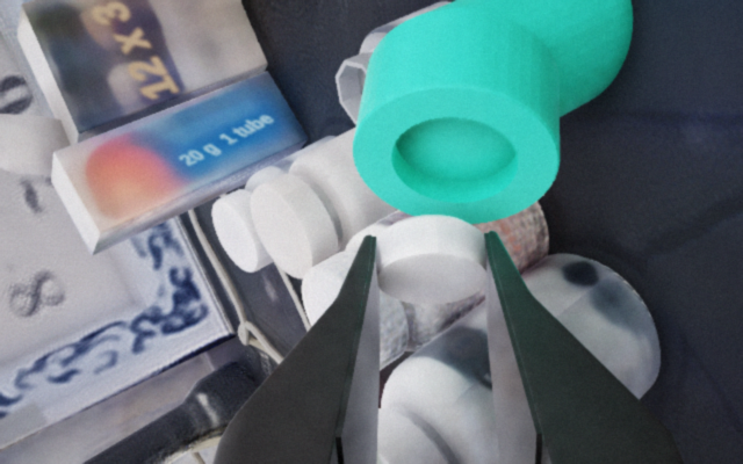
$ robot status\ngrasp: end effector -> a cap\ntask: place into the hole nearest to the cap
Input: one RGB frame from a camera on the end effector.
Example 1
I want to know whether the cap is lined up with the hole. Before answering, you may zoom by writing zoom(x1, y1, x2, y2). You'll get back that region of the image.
zoom(300, 40, 540, 280)
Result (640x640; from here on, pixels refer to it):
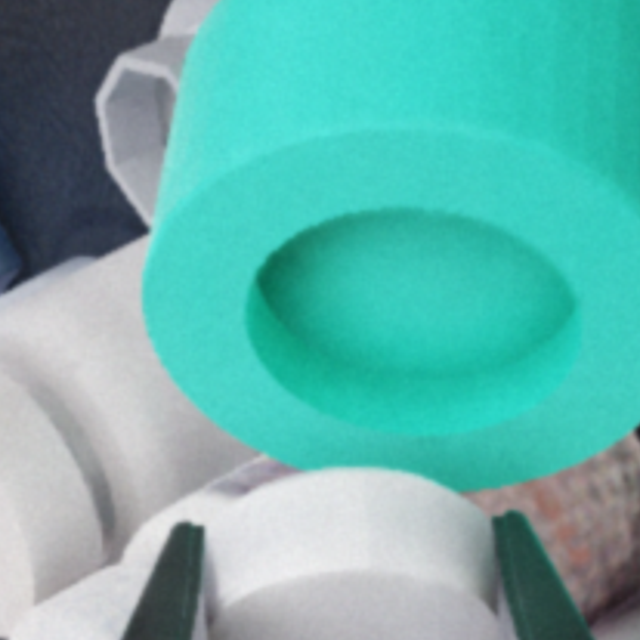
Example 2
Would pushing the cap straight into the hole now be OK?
Not yet. Swing the cap's tail end 8° left and 6° to the near side, pivoting on its leading end. Move the cap 3.9 mm right and 16.4 mm to the near side. Then slide it straight in.
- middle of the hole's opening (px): [411, 328]
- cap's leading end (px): [346, 536]
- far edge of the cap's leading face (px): [338, 607]
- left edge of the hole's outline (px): [243, 312]
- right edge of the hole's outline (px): [582, 344]
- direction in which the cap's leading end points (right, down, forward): [0.00, -0.86, 0.51]
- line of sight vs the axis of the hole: 48°
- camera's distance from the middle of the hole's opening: 19.7 cm
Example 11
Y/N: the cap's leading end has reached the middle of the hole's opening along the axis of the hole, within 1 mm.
no
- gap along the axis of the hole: 11.4 mm
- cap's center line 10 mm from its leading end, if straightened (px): [336, 627]
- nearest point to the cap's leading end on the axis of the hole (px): [402, 428]
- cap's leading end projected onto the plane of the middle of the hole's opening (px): [357, 439]
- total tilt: 10°
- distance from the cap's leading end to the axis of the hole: 16.9 mm
